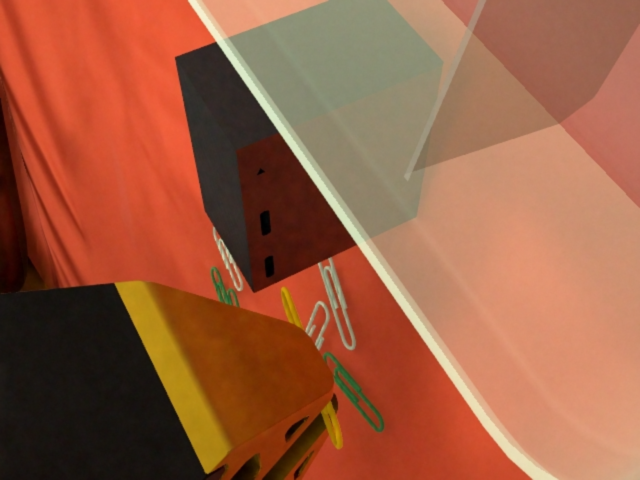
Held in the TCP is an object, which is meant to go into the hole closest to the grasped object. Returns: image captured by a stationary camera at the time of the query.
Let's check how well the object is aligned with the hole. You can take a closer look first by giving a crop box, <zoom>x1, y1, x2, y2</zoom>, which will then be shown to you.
<zoom>180, 140, 370, 330</zoom>
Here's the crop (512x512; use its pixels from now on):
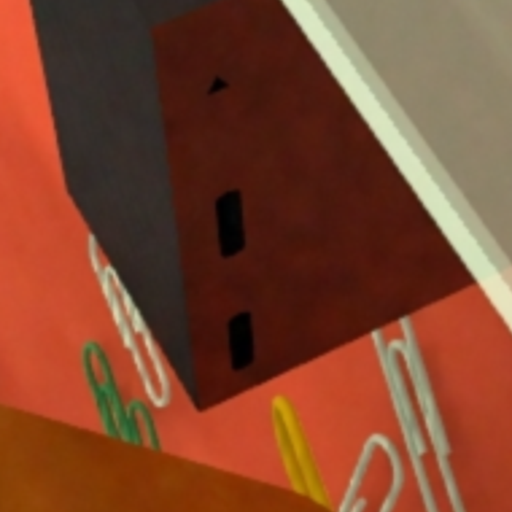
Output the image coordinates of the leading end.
(276,401)
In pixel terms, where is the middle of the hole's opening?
(230,224)
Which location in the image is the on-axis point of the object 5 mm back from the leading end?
(297,456)
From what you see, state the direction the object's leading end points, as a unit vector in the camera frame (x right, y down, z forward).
[-0.33, -0.79, 0.52]
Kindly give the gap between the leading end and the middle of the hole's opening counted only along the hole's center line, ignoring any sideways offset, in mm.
16.5 mm
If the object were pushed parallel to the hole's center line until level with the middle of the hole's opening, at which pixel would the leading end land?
(180,246)
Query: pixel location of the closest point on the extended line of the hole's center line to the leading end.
(328,377)
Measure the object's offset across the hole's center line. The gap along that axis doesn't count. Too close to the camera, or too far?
Too close.
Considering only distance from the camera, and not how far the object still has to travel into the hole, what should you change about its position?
Move it farther from the camera
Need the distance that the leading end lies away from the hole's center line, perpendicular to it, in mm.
4.5 mm
